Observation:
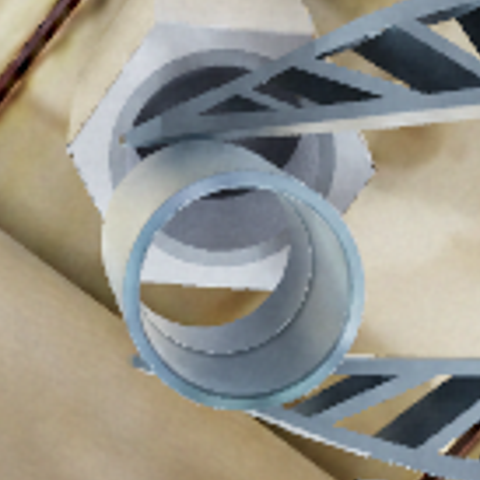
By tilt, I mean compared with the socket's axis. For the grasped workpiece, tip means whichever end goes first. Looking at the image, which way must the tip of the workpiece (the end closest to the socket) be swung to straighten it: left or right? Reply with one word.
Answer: right
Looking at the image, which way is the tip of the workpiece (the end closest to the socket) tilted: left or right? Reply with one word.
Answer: left
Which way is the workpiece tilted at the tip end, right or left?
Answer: Left
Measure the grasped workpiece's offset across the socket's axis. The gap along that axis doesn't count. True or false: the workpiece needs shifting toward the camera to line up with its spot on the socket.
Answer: True
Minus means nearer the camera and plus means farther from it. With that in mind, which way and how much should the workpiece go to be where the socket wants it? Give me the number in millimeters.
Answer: -1.4 mm
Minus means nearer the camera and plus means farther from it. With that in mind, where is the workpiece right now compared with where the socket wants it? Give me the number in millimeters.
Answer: +1.4 mm
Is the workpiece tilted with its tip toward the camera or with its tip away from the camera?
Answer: It's tilted 10° with its tip away from the camera.
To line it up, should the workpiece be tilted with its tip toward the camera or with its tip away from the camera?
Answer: Tilt it 10° with its tip toward the camera.
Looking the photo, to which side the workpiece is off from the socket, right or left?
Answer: Left
